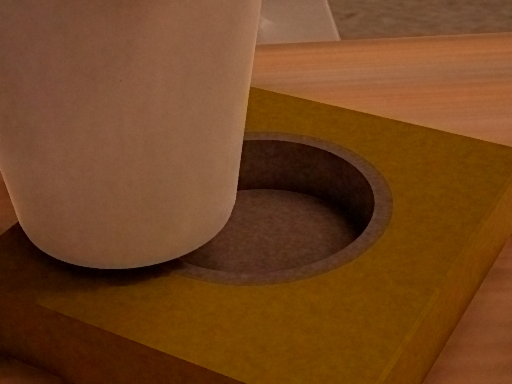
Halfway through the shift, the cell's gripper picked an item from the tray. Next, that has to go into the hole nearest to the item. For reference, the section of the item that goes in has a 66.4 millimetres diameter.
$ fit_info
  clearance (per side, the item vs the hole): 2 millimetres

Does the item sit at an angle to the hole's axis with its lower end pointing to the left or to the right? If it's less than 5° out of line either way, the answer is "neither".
neither
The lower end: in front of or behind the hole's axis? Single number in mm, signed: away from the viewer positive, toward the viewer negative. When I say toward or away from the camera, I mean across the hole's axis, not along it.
-5
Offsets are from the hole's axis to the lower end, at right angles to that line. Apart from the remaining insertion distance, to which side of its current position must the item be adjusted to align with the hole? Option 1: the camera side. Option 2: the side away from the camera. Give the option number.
2
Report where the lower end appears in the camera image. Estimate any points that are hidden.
[128, 204]
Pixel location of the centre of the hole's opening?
[255, 199]
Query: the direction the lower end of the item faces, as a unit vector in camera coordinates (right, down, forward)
[0.02, 0.83, 0.55]
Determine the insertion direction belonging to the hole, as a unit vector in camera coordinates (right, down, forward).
[0.03, 0.84, 0.55]
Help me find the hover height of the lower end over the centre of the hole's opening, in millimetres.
6
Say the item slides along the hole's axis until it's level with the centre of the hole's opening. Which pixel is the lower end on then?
[130, 220]
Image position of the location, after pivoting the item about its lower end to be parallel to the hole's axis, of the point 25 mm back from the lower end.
[119, 128]
